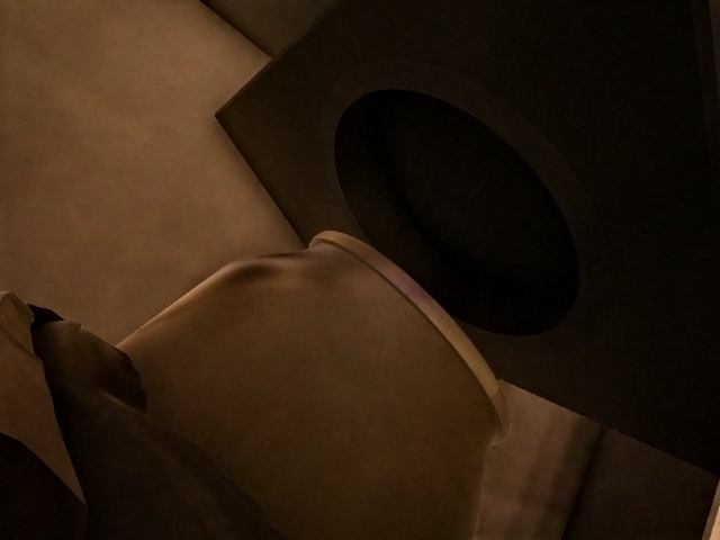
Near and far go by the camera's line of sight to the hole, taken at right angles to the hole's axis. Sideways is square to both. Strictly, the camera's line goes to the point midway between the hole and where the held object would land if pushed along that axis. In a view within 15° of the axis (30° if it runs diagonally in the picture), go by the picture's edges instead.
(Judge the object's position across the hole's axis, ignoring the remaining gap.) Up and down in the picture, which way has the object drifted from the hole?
Down
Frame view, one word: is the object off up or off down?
down
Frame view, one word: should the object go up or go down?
up
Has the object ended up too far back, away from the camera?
No
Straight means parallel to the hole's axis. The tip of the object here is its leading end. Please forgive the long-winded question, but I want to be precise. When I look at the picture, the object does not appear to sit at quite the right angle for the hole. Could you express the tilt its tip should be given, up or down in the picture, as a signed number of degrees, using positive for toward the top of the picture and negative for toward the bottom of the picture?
+2.5°
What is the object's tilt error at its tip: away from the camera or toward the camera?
The tip is off by 2.4° toward the camera.
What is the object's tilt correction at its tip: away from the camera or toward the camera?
The tip needs 2.4° away from the camera.
